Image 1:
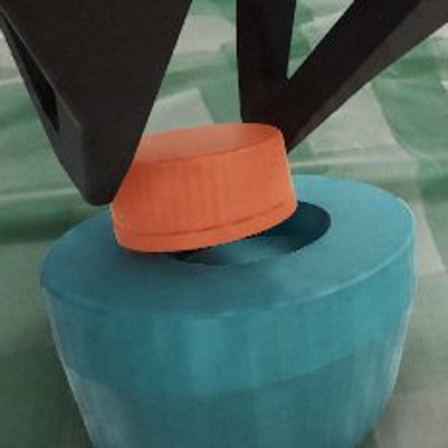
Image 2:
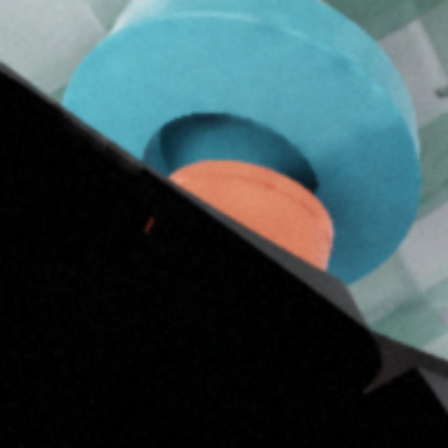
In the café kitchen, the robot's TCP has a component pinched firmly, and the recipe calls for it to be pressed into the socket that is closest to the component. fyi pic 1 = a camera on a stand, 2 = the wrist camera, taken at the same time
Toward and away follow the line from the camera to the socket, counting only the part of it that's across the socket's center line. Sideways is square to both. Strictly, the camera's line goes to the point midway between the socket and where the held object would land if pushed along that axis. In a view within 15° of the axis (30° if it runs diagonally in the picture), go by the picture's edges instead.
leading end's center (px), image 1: (211,217)
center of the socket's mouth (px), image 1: (247,227)
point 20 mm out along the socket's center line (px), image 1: (237,136)
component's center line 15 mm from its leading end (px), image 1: (196,147)
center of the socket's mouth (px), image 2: (227,188)
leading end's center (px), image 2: (243,224)
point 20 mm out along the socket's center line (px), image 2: (197,270)
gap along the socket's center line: 3.5 mm
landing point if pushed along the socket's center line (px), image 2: (247,211)
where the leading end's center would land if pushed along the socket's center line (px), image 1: (213,233)

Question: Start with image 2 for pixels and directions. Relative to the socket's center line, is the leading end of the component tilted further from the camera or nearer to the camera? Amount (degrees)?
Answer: nearer, 5.6 degrees

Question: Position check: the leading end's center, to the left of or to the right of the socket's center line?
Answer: right

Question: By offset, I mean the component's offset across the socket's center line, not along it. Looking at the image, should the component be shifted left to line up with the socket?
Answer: Yes

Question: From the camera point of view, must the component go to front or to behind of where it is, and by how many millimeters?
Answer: To front, 4.1 mm

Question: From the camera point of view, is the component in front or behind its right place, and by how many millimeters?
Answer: Behind, 4.1 mm

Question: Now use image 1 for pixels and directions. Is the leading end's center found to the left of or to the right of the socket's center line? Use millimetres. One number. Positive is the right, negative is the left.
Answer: -6.4

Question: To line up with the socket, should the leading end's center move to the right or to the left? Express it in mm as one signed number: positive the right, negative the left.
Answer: 6.4

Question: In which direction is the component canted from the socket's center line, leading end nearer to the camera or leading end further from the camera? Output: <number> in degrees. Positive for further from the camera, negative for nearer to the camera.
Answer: -3.8

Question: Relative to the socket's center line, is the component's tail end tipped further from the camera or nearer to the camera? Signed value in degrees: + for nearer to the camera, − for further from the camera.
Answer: -3.8
